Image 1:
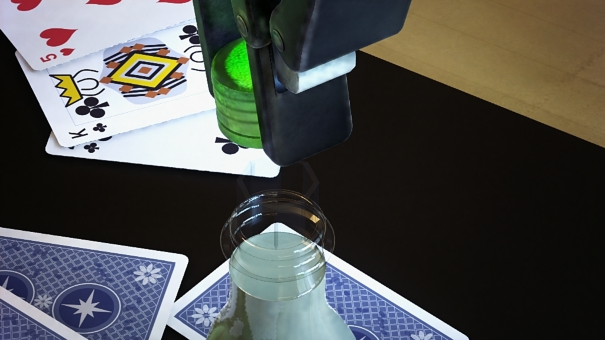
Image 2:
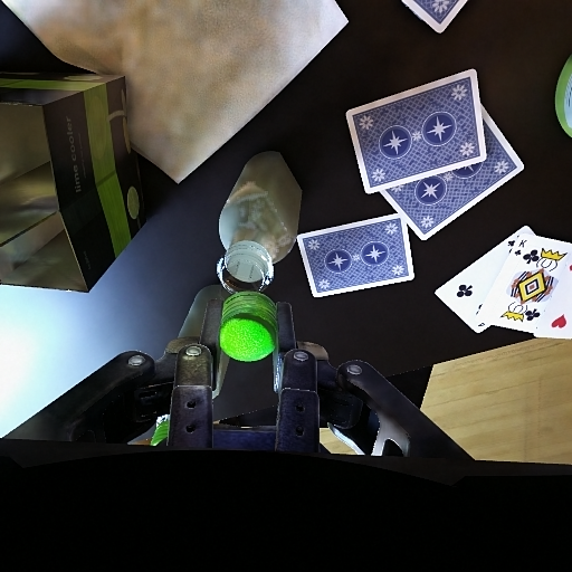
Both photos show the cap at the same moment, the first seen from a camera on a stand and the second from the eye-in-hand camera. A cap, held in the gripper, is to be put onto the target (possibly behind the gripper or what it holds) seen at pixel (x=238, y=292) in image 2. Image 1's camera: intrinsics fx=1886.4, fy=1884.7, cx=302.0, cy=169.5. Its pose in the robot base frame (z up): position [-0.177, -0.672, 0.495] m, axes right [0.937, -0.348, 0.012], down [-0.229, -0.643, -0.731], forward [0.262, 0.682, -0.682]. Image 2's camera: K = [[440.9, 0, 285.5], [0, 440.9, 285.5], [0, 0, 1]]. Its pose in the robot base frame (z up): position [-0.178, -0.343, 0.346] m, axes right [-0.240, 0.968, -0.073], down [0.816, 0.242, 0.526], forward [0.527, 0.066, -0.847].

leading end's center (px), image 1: (269, 117)
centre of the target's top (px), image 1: (277, 181)
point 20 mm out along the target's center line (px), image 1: (278, 121)
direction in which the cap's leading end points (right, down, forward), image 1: [0.10, 0.78, 0.62]
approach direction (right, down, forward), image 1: [-0.01, 0.73, 0.68]
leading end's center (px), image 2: (249, 315)
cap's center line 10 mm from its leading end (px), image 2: (248, 328)
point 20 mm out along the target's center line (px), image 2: (231, 317)
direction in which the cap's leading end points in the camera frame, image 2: [-0.05, -0.49, 0.87]
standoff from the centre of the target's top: 14.9 mm
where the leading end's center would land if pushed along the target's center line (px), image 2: (253, 297)
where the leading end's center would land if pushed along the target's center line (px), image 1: (269, 161)
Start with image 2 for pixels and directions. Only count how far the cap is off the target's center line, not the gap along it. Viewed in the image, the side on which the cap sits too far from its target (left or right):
Right
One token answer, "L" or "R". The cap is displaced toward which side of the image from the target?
R
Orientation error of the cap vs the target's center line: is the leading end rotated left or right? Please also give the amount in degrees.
6° left
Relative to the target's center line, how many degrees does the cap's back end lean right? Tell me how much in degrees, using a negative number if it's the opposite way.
6
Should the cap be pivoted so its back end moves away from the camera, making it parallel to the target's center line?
yes
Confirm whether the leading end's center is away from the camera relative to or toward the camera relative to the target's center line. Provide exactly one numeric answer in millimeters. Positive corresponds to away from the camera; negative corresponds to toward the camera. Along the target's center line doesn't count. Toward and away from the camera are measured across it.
0.2
